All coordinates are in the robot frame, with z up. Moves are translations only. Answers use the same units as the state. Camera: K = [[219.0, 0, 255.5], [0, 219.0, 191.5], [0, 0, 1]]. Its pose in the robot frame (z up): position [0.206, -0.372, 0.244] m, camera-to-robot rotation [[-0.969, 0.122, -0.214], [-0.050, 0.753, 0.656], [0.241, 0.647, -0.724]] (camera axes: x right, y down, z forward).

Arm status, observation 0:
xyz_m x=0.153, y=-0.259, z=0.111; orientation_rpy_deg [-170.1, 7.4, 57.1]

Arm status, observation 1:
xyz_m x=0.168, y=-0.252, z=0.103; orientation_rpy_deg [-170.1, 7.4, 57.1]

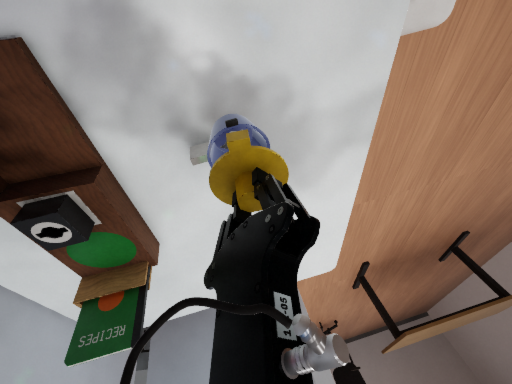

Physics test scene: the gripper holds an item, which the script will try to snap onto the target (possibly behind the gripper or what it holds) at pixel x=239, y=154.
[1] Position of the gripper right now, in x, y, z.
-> x=0.168, y=-0.252, z=0.103
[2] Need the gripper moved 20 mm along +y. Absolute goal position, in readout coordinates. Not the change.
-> x=0.168, y=-0.232, z=0.103
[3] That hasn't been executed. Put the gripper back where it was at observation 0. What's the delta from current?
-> x=-0.015, y=-0.007, z=0.008
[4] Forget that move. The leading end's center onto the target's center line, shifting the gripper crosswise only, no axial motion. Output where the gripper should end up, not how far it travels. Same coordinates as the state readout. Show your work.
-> Now at x=0.168, y=-0.252, z=0.103
Move by x=0.000, y=0.006, z=0.000
x: 0.168 + 0.000 = 0.168
y: -0.252 + 0.006 = -0.246
z: 0.103 + 0.000 = 0.103
So: x=0.168, y=-0.246, z=0.103
